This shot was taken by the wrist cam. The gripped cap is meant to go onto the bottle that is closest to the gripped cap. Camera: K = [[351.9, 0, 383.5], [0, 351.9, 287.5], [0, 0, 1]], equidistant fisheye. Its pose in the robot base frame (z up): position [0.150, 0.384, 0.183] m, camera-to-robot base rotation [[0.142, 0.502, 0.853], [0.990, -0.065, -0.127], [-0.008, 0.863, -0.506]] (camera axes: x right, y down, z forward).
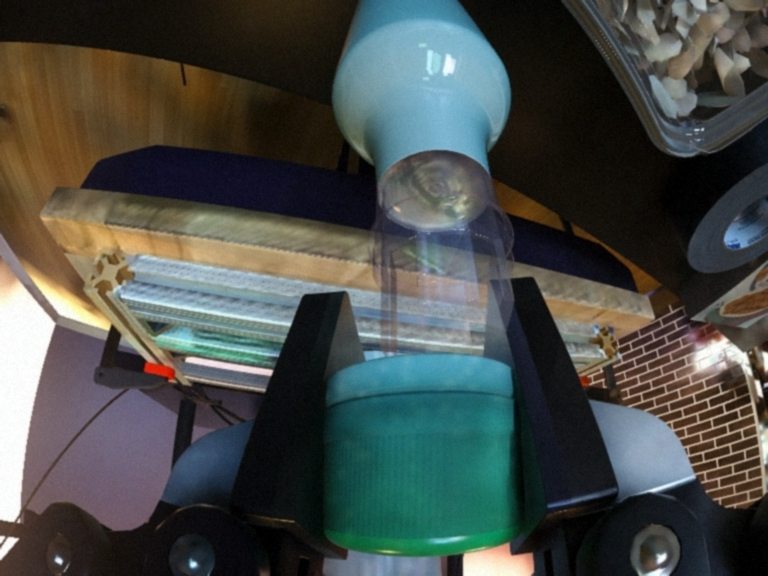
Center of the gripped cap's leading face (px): (422, 388)
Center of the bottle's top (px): (450, 352)
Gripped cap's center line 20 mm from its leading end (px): (424, 537)
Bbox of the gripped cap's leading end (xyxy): [326, 351, 516, 410]
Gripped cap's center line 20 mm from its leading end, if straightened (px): (424, 536)
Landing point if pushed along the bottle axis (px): (420, 350)
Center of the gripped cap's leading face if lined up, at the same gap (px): (453, 389)
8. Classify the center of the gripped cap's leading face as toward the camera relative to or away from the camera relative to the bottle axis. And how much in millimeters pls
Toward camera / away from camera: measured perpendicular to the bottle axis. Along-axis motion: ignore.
Toward, 1.7 mm
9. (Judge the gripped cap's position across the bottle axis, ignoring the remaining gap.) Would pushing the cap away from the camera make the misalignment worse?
No
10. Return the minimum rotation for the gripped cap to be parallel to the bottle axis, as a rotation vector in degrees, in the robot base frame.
[0, 3, 0]
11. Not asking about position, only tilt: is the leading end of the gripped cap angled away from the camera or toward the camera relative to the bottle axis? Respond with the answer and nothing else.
Away
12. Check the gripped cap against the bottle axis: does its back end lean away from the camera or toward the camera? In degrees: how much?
Toward, 3°
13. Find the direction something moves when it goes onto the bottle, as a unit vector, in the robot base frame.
[0.00, 0.00, -1.00]
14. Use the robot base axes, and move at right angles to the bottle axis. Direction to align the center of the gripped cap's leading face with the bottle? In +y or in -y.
+y
